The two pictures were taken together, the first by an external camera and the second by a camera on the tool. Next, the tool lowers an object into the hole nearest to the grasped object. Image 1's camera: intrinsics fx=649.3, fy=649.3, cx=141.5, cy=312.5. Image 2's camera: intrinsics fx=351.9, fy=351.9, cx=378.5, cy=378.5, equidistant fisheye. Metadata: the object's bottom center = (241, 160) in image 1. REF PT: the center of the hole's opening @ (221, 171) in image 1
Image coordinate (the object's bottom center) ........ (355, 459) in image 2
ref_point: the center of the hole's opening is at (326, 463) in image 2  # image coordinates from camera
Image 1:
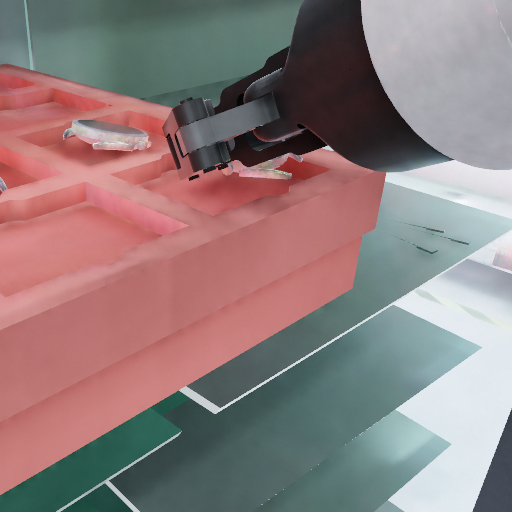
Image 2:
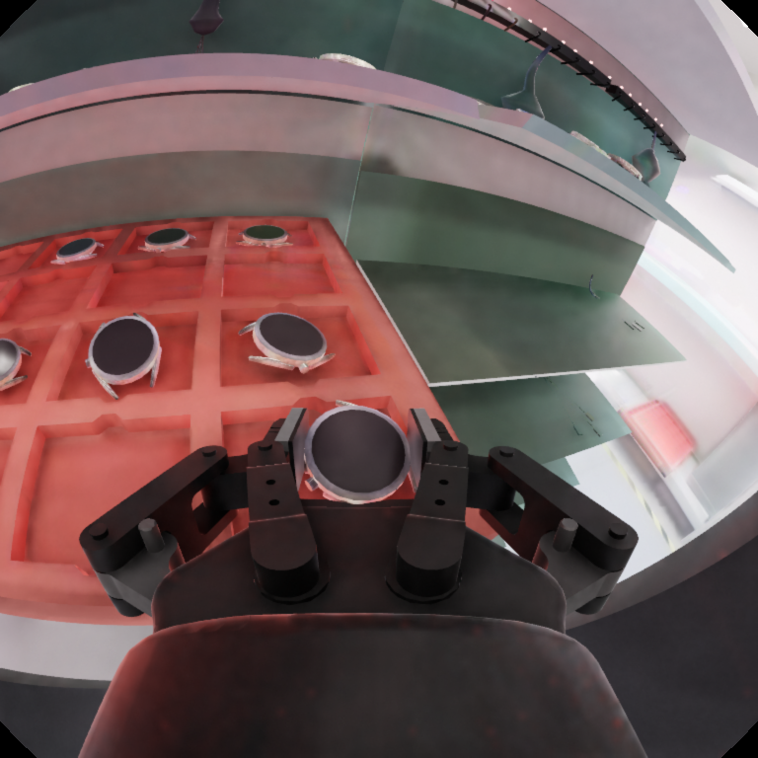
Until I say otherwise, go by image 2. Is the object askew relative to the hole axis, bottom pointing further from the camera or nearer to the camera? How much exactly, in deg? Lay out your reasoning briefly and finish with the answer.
If it were straight, the object would be seen about 34° from end-on
It's seen about 28° from end-on
Its back end leans 34 - 28 = 6° nearer to the camera, so its bottom points further from the camera
Answer: further, 6°

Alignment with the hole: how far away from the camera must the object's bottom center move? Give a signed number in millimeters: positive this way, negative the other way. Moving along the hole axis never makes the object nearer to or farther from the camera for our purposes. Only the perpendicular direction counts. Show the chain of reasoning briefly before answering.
Image 2: bottom at (355, 459), hole at (326, 463)
Image 1: bottom at (241, 160), hole at (221, 171)
Let g be the gap along the axis, d the offset away from image 2's camera, and s the offset to the right in image 2
s ≈ 12.1 mm
In image 2 it looks 4.2 mm out along the axis: 0.54 g + 0.84 d - 0.06 s = 4.2
In image 1 it looks 6.3 mm out along the axis: 0.94 g + 0.31 d + 0.12 s = 6.3
Solving: g = 4.1 mm, d = 3.2 mm
Answer: -3.2

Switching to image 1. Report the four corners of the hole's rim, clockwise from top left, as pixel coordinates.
(103, 172), (222, 137), (340, 171), (220, 219)

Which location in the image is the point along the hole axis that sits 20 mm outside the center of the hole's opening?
(224, 133)

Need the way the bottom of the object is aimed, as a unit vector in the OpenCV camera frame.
[-0.04, 0.79, 0.61]

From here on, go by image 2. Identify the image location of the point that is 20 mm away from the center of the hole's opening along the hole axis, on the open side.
(331, 437)

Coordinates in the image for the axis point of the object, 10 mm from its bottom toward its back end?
(359, 449)

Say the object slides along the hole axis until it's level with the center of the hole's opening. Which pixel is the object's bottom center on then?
(353, 464)

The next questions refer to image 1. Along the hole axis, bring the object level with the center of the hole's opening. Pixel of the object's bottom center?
(241, 167)
